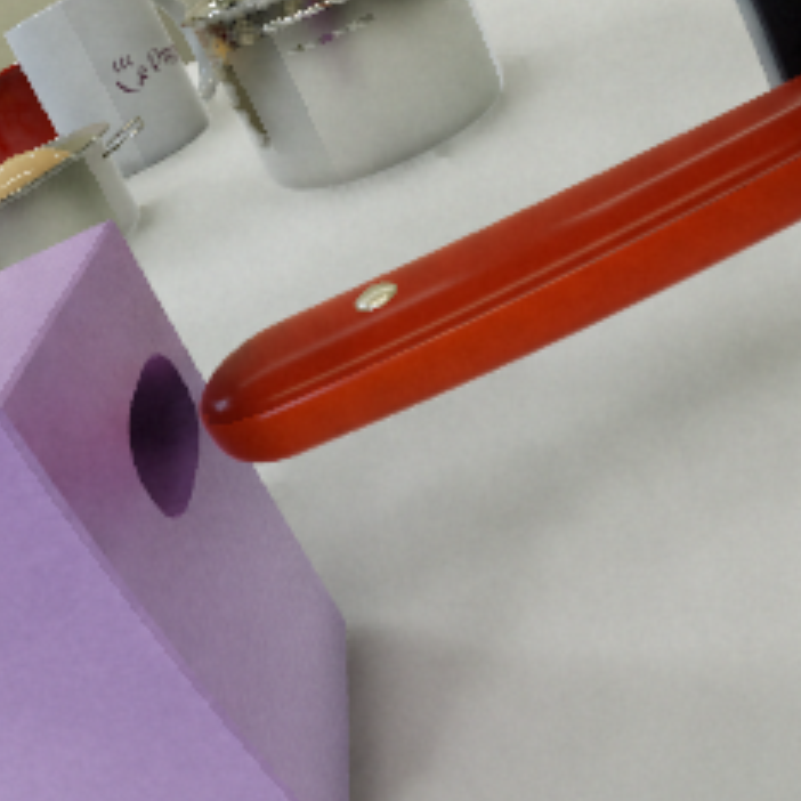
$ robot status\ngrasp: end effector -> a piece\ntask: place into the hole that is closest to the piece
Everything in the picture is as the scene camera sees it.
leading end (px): (207, 418)
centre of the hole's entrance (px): (167, 430)
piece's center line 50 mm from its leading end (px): (700, 203)
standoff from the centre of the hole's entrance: 2.4 mm
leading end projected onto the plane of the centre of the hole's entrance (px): (186, 426)
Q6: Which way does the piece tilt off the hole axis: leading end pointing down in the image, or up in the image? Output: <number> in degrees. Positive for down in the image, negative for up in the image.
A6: +1
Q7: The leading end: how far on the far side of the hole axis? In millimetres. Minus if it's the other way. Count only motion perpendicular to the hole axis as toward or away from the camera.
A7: +5.1
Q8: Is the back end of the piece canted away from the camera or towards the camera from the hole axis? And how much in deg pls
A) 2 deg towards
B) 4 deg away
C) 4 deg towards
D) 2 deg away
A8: C
